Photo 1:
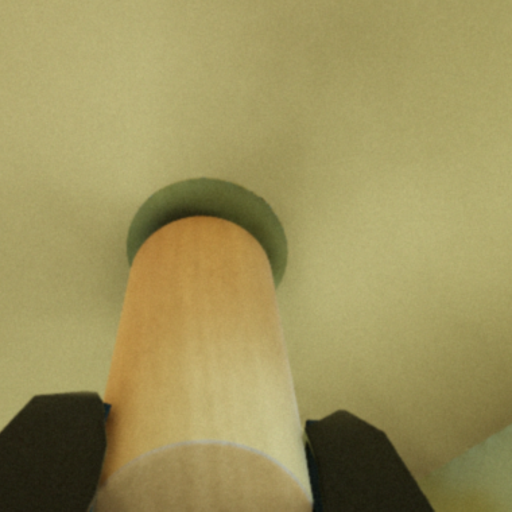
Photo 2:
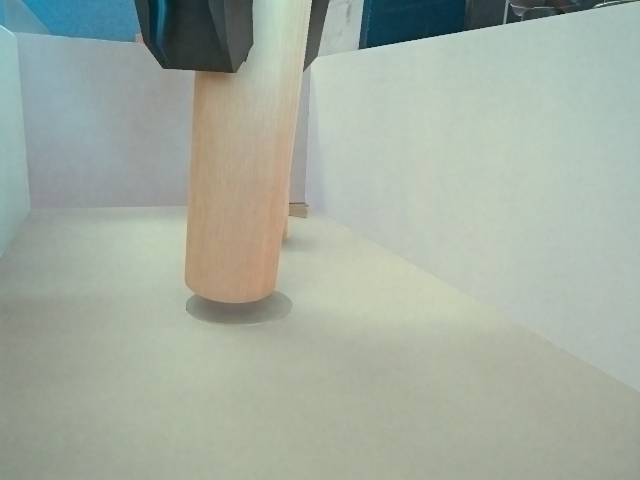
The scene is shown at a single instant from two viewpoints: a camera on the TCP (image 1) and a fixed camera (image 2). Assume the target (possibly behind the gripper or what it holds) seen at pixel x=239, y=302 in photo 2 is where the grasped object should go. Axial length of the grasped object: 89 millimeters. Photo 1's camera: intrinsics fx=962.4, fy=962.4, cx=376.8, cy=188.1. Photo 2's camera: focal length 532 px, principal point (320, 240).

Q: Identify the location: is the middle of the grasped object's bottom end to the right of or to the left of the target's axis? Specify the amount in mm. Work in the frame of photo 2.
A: 3.0 mm left
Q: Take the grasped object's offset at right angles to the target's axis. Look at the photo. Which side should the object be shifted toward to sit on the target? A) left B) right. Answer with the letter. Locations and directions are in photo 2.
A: B
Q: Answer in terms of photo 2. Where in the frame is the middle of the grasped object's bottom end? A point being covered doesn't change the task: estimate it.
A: (230, 281)
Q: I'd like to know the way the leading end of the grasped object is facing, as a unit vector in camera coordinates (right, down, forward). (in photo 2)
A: [-0.14, 0.91, 0.38]
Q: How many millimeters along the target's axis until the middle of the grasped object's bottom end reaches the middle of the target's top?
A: 6.7 mm
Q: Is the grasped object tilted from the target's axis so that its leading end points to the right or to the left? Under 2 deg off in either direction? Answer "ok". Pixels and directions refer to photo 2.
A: Left
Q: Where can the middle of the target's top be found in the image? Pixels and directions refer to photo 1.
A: (207, 252)
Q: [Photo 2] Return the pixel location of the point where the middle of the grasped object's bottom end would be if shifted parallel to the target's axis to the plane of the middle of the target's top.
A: (230, 300)
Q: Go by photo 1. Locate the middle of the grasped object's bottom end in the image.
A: (201, 282)
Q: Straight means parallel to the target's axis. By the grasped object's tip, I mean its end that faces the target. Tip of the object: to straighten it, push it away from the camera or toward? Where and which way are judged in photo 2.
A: Toward
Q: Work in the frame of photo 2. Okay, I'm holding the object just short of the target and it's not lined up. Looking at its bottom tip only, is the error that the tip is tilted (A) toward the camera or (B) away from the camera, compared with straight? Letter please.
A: B
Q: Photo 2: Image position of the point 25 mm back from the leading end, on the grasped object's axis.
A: (237, 208)
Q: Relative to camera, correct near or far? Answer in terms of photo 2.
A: Near
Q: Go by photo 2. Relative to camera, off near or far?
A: Far
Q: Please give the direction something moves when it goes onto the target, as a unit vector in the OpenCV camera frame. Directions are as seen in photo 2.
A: [-0.05, 0.97, 0.25]
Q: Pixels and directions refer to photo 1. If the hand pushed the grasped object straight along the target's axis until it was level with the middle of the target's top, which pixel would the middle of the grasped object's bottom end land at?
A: (205, 267)
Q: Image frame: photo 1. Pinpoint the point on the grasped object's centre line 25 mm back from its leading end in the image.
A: (201, 331)
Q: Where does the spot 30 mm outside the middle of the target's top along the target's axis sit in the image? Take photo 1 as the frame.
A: (189, 326)
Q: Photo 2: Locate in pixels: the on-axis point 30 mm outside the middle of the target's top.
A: (241, 211)
